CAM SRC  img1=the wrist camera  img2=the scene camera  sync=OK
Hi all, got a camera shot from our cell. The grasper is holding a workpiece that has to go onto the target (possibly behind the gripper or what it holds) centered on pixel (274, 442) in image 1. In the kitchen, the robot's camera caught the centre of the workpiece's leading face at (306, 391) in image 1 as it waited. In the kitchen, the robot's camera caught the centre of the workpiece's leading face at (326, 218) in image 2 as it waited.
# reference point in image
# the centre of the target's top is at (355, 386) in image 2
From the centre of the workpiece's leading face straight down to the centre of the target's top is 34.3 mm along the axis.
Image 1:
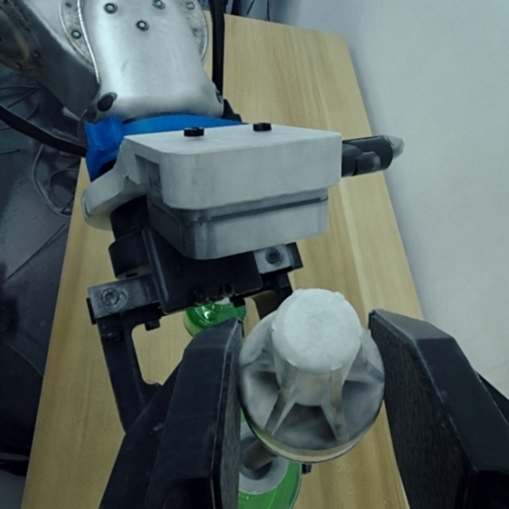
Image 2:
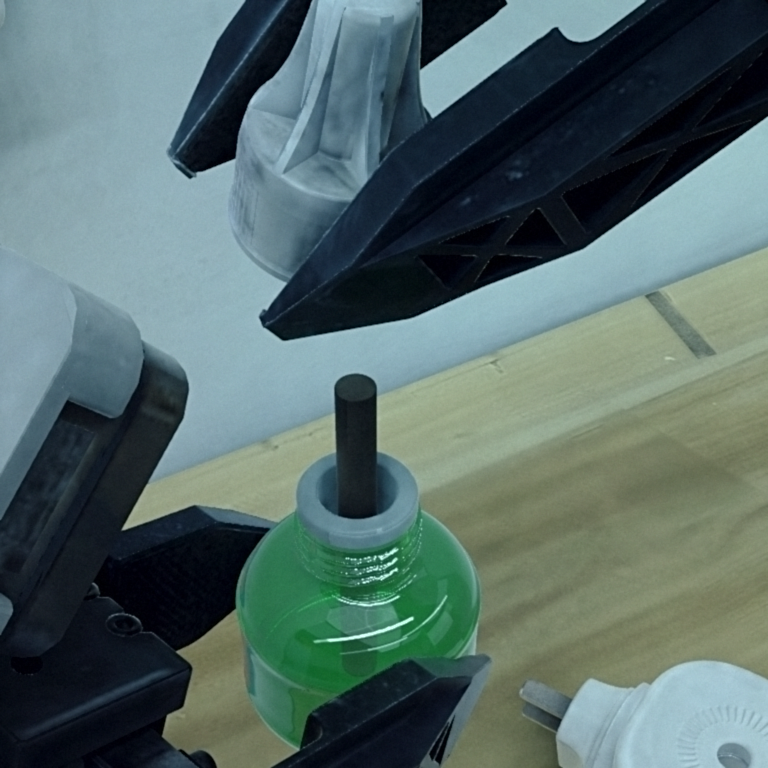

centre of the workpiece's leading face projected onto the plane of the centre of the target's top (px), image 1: (268, 424)

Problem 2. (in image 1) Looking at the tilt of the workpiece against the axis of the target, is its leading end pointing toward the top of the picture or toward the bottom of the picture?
up

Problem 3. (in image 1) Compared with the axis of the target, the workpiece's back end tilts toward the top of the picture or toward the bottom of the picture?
down
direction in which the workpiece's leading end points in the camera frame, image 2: [-0.17, 0.59, 0.79]
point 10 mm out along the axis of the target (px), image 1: (284, 435)
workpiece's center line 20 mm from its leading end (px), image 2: (347, 113)

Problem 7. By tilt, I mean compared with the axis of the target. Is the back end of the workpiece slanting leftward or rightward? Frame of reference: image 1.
It slants leftward.

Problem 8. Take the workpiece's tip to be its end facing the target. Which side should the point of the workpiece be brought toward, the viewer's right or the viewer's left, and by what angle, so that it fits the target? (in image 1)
The viewer's left, 15.9°

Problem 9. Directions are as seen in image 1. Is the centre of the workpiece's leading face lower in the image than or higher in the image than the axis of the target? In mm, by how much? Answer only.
4.6 mm higher

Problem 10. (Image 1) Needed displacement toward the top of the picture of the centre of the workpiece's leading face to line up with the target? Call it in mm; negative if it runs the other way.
-4.6

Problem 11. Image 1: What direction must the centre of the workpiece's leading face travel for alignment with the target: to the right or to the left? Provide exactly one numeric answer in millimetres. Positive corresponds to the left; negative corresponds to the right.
-1.6

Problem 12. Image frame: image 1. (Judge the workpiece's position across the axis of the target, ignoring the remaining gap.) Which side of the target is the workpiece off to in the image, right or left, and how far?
Left, 1.6 mm
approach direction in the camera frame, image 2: [0.01, 0.76, 0.65]
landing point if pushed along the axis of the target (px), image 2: (333, 400)

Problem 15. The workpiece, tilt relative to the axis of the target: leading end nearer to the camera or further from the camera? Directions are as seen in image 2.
further

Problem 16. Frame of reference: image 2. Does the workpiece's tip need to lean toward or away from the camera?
It needs to lean toward the camera.
